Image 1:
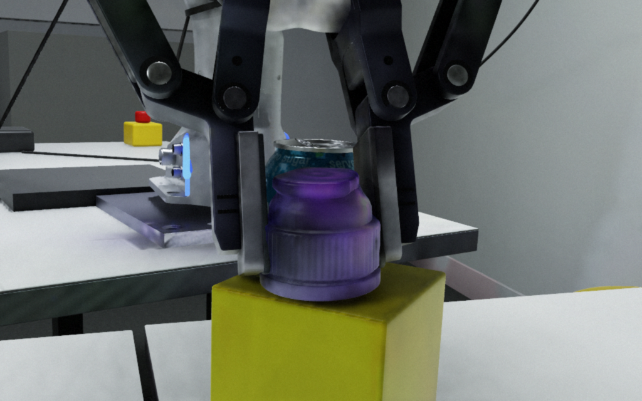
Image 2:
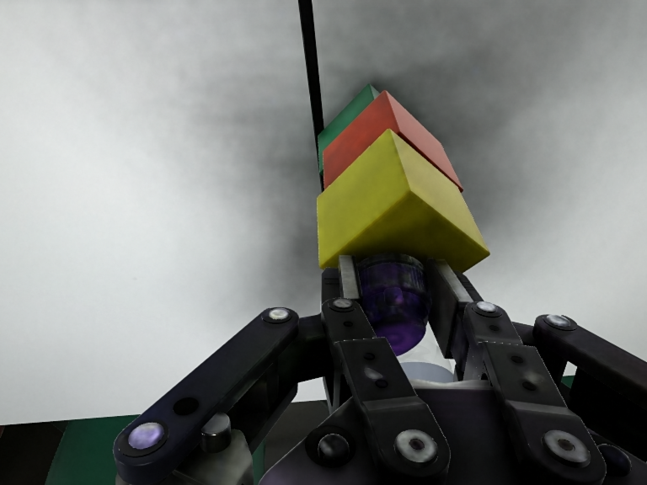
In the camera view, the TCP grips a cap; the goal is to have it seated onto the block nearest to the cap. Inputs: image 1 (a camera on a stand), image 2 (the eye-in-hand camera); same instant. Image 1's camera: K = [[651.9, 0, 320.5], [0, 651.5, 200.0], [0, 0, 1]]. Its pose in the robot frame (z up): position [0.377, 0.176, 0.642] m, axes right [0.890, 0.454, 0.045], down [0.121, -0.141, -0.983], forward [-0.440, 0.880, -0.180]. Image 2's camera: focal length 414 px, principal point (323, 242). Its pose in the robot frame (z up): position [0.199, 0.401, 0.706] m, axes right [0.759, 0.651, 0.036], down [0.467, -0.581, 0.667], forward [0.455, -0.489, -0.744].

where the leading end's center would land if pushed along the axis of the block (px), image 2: (386, 275)
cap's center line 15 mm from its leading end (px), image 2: (391, 308)
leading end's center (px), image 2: (387, 279)
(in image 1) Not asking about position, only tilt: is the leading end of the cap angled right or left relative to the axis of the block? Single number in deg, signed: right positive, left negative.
2
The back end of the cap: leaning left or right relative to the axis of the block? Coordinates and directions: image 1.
left
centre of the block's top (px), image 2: (404, 261)
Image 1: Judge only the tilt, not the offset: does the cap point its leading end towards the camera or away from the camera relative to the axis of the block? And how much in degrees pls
2° away
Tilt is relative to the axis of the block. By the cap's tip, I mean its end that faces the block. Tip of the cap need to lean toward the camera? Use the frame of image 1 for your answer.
Yes
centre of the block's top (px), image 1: (335, 277)
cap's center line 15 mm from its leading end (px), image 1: (320, 225)
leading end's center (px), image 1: (320, 280)
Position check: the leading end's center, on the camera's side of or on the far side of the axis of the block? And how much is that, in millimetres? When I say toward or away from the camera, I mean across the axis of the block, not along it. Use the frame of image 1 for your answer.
9.3 mm to the camera's side
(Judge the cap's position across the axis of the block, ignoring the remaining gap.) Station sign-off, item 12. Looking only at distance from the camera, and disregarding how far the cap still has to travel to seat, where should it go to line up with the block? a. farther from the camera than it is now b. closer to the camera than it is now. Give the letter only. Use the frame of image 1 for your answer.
a
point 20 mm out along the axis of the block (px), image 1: (339, 207)
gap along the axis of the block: 2.0 mm
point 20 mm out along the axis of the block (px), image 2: (414, 300)
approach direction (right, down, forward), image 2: [-0.04, -0.67, 0.74]
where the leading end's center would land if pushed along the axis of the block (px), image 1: (319, 287)
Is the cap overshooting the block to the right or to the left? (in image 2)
left
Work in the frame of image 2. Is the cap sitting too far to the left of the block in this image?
Yes
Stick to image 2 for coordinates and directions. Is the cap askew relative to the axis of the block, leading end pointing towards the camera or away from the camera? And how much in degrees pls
1° towards
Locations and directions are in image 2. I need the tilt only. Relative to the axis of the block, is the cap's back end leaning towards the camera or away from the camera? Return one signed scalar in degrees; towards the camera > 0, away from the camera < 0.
-1
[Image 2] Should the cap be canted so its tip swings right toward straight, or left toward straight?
Left
